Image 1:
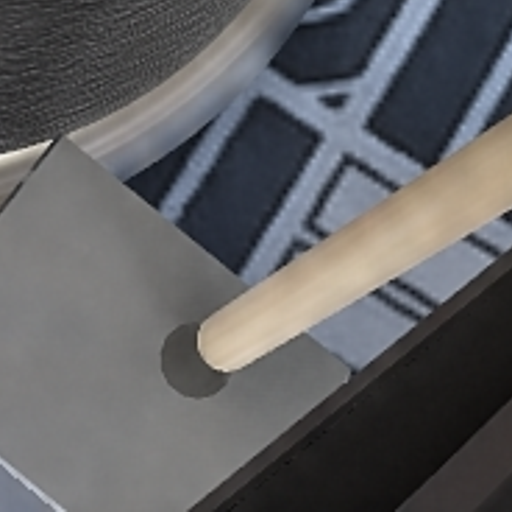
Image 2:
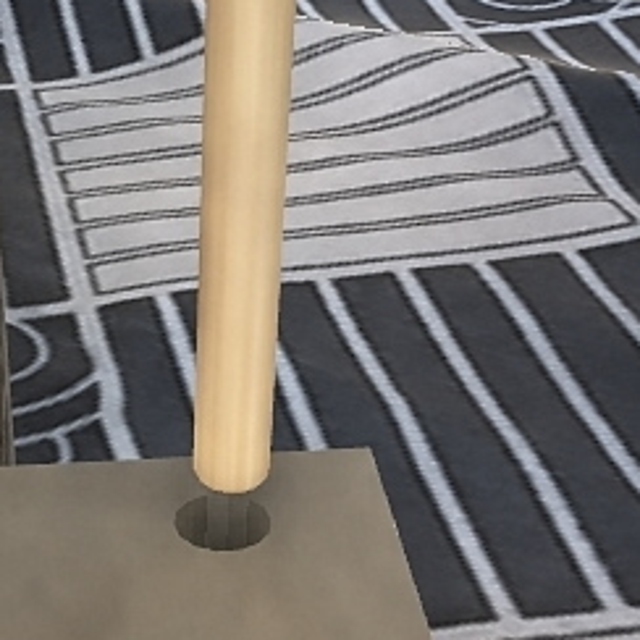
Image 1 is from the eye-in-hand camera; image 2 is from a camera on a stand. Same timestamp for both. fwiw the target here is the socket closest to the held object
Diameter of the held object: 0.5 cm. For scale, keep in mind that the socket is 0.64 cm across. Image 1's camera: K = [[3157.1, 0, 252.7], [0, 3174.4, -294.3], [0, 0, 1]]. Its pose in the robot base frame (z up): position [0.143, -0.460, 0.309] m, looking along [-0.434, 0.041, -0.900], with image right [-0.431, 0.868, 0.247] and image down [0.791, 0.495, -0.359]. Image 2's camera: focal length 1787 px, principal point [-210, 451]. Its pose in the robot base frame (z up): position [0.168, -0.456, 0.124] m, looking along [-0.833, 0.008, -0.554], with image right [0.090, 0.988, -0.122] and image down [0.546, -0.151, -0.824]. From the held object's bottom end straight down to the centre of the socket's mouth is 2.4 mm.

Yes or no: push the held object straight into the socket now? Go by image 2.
No. Move the held object 1 mm to the left and 2 mm nearer to the camera. Then guide it straight in.
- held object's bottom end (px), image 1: [224, 342]
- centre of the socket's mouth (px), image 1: [196, 360]
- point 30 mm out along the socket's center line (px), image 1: [289, 290]
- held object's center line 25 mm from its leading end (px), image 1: [300, 294]
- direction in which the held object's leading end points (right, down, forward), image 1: [-0.24, 0.33, 0.91]
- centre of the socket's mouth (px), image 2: [222, 522]
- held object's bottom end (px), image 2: [230, 475]
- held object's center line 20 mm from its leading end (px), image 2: [242, 209]
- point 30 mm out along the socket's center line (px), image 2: [228, 102]
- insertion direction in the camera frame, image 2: [0.12, 0.82, 0.55]
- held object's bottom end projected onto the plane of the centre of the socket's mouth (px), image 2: [230, 504]
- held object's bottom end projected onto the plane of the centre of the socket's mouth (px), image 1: [217, 347]
